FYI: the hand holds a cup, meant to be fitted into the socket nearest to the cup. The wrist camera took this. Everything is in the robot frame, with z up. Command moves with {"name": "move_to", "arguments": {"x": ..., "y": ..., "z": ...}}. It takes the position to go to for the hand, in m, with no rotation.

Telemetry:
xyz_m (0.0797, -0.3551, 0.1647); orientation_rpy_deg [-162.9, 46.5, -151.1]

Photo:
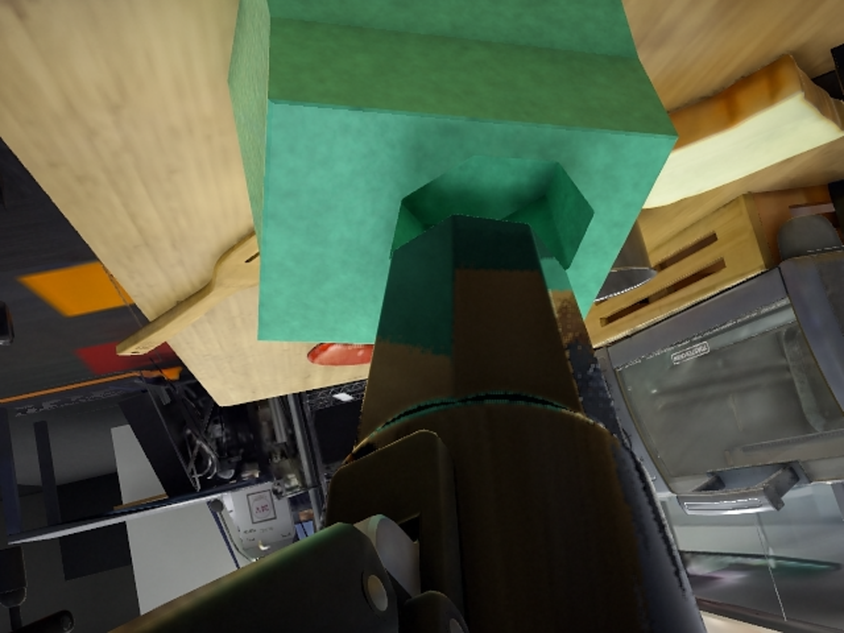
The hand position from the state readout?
(0.0797, -0.3551, 0.1647)
